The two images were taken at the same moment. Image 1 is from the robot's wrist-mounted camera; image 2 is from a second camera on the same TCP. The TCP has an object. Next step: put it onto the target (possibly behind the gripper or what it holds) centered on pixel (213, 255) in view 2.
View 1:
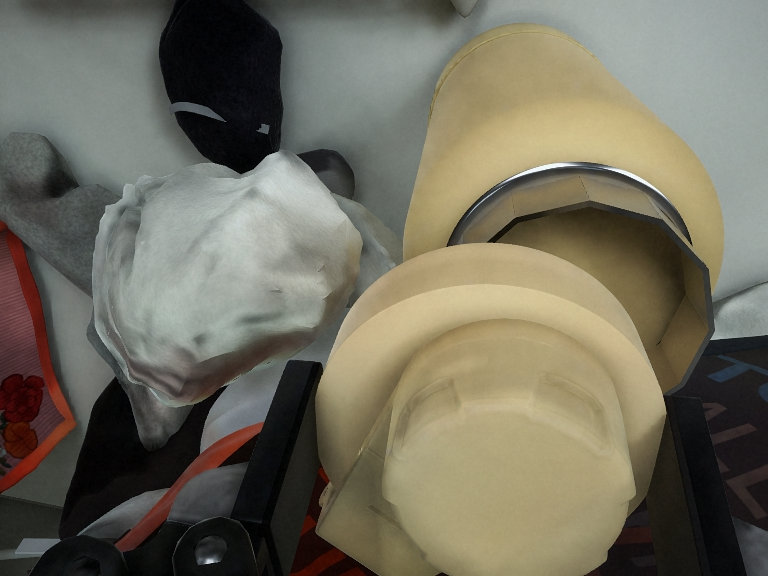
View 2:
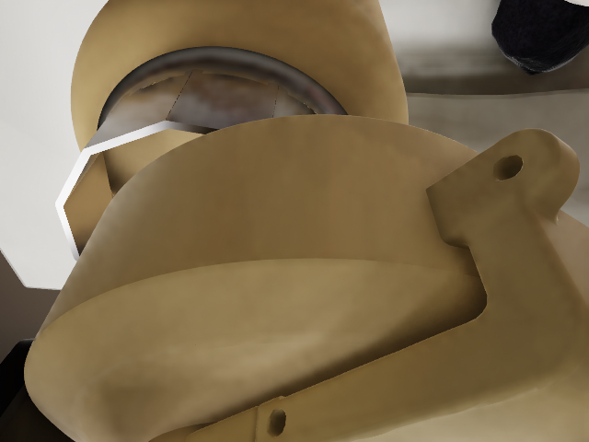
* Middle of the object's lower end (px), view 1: [483, 384]
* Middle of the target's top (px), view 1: [576, 326]
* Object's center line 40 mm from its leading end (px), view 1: [482, 518]
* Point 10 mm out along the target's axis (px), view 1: [582, 348]
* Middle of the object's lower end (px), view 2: [314, 304]
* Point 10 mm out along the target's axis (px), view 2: [202, 294]
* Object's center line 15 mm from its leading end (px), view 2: [314, 397]
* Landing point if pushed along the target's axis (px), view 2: [316, 230]
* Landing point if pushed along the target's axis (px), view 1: [482, 344]
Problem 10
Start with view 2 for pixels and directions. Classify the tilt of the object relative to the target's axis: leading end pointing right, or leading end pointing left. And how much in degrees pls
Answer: Left, 1 degree
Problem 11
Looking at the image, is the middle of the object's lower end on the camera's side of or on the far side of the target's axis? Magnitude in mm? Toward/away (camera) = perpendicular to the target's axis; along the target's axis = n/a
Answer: Camera's side, 11.7 mm
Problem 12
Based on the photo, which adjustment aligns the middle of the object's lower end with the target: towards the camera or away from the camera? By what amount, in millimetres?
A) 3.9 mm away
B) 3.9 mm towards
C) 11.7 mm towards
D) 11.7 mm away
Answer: D
